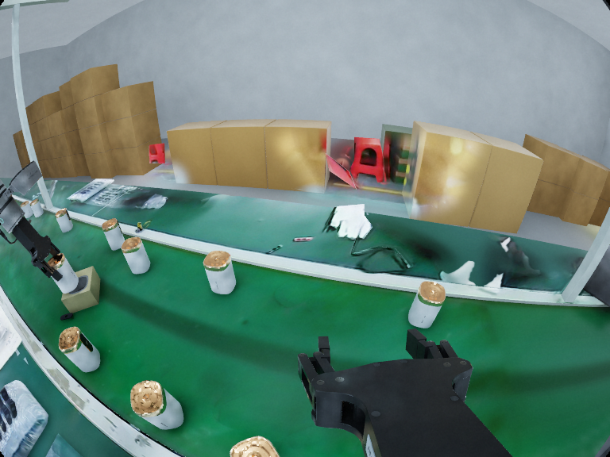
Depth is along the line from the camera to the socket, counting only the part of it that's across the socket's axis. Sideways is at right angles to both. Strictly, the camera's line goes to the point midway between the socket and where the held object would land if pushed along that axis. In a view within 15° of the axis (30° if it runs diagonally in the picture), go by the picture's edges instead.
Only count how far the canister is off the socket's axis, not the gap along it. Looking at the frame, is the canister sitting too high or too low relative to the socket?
Too low
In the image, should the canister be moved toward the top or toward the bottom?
Top
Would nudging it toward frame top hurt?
No
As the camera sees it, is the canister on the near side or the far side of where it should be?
the far side
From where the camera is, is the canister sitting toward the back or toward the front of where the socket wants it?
back
